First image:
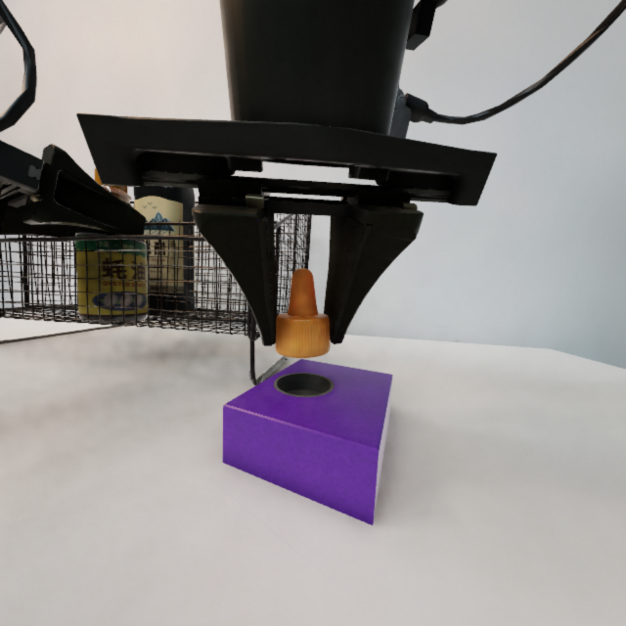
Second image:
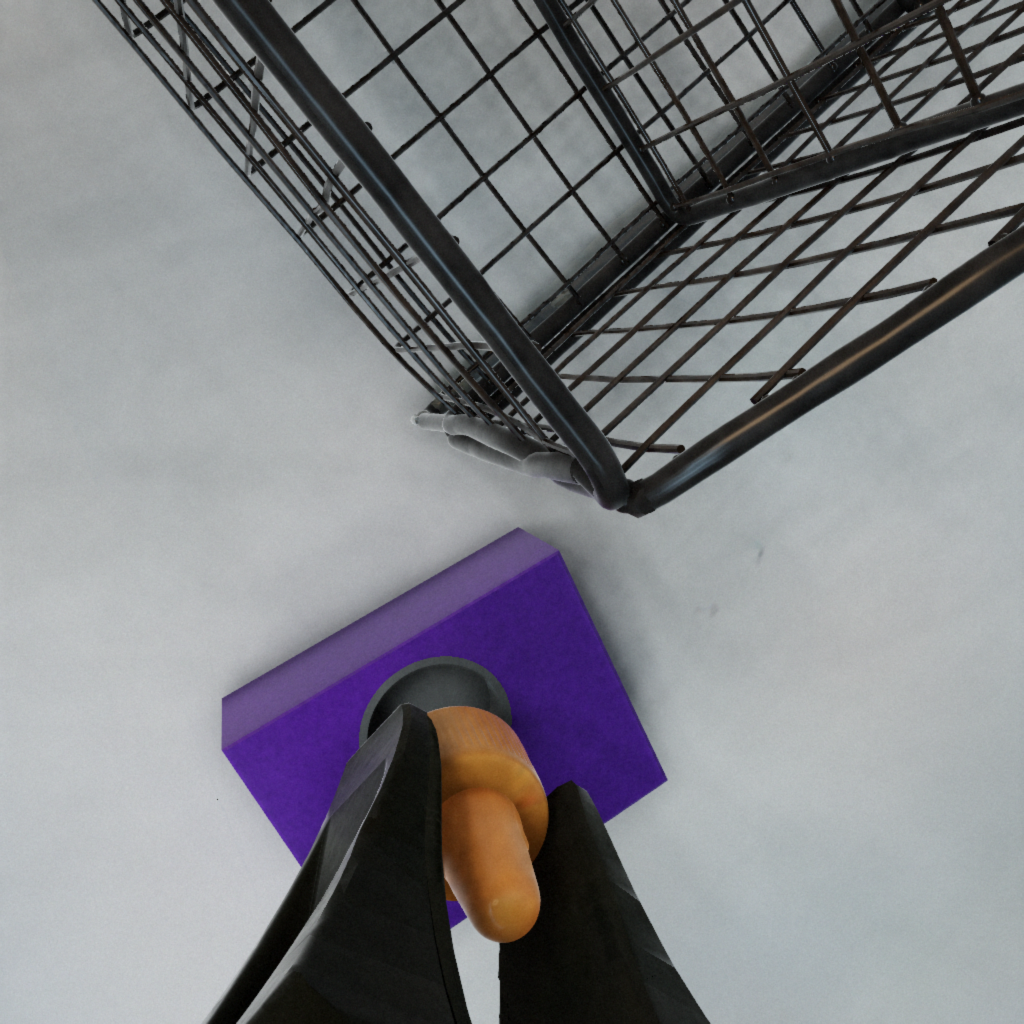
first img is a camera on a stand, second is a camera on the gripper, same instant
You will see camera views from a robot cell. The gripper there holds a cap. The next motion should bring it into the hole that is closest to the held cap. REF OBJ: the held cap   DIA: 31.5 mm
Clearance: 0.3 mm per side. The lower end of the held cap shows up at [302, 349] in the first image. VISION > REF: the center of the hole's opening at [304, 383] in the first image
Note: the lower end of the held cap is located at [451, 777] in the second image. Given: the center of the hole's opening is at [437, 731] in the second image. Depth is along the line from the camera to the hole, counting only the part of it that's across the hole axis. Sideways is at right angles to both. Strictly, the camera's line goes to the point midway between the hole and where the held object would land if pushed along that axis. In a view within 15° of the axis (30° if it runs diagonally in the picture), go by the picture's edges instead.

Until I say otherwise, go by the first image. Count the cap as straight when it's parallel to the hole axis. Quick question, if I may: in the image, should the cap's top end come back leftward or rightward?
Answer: It should come back 2.6° rightward.
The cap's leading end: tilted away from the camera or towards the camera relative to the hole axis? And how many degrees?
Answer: 2.0° away
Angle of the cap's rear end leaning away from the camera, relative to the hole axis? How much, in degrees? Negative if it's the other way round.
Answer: -2.0
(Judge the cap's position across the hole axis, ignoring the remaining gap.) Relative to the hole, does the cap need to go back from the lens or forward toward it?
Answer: Back from the lens, 2 mm.
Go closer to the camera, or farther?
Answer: Farther.
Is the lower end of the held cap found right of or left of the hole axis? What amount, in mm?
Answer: 2 mm left
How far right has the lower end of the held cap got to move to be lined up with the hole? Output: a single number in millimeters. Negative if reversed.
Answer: 2
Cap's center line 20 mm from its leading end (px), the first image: [302, 315]
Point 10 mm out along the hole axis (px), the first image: [304, 366]
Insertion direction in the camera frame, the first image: [-0.05, 0.99, 0.09]
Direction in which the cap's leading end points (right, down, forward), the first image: [0.00, 0.99, 0.13]
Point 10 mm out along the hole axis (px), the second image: [448, 750]
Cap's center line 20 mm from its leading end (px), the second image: [473, 830]
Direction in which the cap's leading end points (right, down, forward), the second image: [-0.27, -0.17, 0.95]
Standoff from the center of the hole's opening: 21 mm
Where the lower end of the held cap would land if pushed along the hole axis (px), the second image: [427, 734]
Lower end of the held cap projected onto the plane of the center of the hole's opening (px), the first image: [301, 384]
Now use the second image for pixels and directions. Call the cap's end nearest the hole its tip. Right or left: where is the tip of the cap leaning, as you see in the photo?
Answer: right
